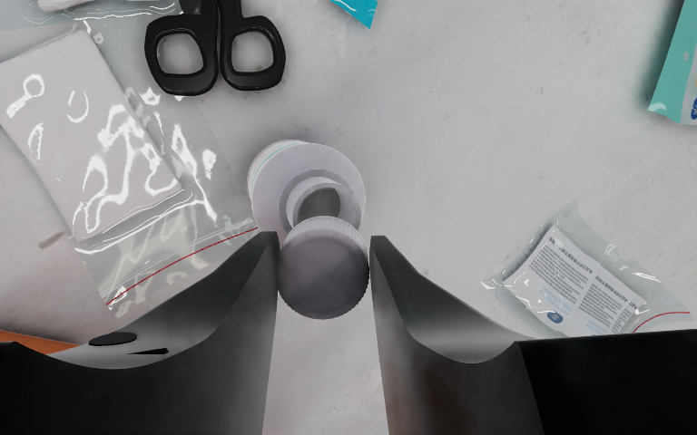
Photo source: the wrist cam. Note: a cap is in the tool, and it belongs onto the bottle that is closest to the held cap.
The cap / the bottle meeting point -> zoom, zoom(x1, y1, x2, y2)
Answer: zoom(230, 130, 440, 340)
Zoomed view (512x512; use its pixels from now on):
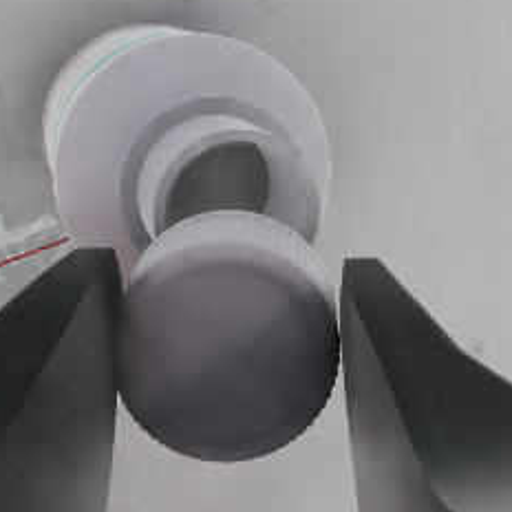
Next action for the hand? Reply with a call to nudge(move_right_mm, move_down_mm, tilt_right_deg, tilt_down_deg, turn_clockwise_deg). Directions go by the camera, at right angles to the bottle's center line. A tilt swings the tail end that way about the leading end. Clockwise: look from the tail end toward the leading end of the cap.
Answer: nudge(1.8, -12.9, 12, 1, 0)
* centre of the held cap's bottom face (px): x=230, y=313
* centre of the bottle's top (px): x=237, y=213
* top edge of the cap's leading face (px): x=229, y=209
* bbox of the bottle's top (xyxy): [152, 129, 320, 296]
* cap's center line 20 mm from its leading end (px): x=224, y=355
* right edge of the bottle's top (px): x=321, y=210
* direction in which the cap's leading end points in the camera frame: [-0.01, -0.17, 0.99]
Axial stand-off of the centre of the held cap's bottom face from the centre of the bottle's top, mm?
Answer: Unclear from nearly end-on: roughly 0 to 6 mm. A look from the side would help.
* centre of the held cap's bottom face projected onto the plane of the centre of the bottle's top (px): x=225, y=307
